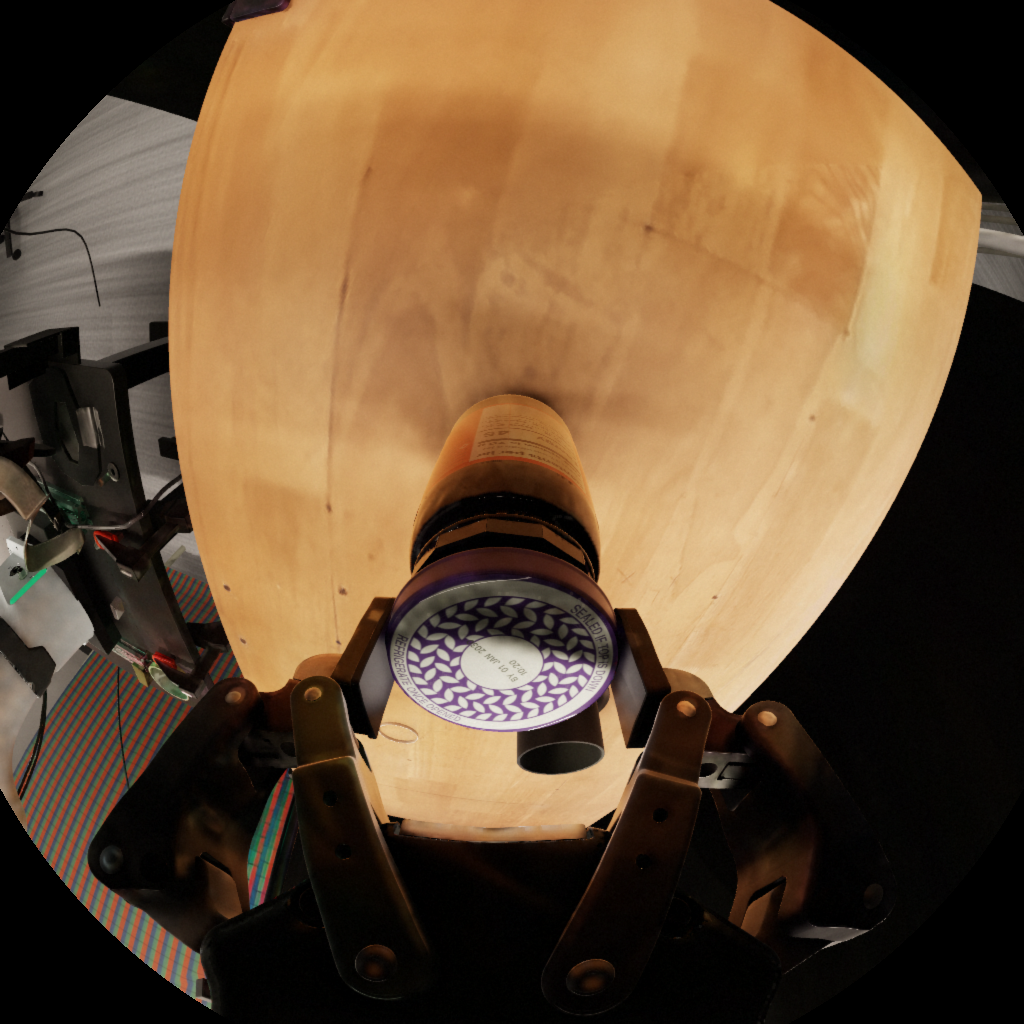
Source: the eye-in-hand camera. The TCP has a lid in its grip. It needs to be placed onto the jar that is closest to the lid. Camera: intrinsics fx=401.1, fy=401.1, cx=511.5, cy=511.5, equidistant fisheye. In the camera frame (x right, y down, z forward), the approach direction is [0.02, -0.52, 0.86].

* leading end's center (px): (502, 643)
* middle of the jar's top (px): (502, 610)
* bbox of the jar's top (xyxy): [409, 532, 597, 666]
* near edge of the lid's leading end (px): (507, 545)
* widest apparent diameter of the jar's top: 188 px
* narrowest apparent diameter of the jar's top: 134 px
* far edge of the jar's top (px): (499, 666)
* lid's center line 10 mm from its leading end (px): (501, 668)
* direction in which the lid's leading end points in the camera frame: [0.01, -0.43, 0.90]
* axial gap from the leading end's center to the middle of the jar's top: 13 mm
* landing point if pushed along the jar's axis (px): (504, 612)
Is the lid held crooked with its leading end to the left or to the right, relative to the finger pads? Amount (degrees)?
0 degrees
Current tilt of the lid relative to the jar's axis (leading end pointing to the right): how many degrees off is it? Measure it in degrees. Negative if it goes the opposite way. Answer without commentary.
-1
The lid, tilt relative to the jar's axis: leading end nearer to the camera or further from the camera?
further
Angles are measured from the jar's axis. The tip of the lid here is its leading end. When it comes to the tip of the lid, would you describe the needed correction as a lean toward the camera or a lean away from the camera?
Toward
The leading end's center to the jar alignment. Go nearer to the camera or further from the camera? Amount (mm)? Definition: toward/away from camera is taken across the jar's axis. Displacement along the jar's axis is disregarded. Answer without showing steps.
nearer, 1 mm
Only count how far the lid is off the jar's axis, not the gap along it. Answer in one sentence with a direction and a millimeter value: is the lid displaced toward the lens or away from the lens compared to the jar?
It is displaced 1 mm away from the lens.
